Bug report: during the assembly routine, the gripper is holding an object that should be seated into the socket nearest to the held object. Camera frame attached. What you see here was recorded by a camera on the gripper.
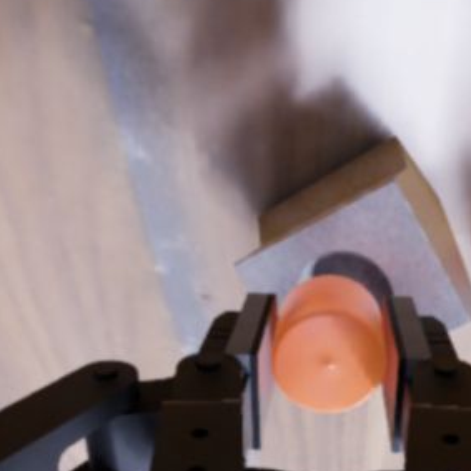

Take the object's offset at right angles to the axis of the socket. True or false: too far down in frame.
True

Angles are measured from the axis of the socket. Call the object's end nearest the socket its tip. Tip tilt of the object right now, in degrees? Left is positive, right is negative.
+15°
